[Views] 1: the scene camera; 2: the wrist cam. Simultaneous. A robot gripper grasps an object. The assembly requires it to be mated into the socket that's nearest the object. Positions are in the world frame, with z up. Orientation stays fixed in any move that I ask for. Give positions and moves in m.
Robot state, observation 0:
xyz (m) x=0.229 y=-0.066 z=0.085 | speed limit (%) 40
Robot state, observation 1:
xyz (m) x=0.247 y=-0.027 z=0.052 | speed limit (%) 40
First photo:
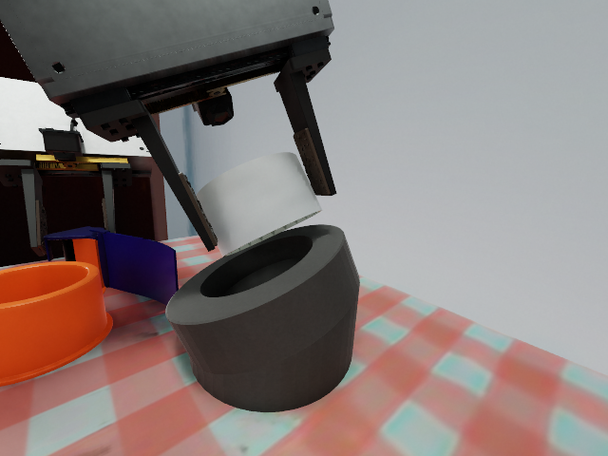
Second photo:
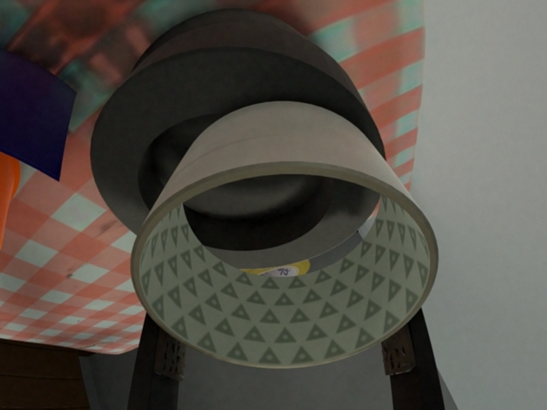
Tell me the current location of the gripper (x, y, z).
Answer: x=0.247 y=-0.027 z=0.052
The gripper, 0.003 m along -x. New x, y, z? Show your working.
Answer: Now at x=0.247 y=-0.027 z=0.052
Move by x=-0.003 y=0.000 z=0.000
x: 0.247 - 0.003 = 0.244
y: -0.027 + 0.000 = -0.027
z: 0.052 + 0.000 = 0.052
Final answer: x=0.244 y=-0.027 z=0.052
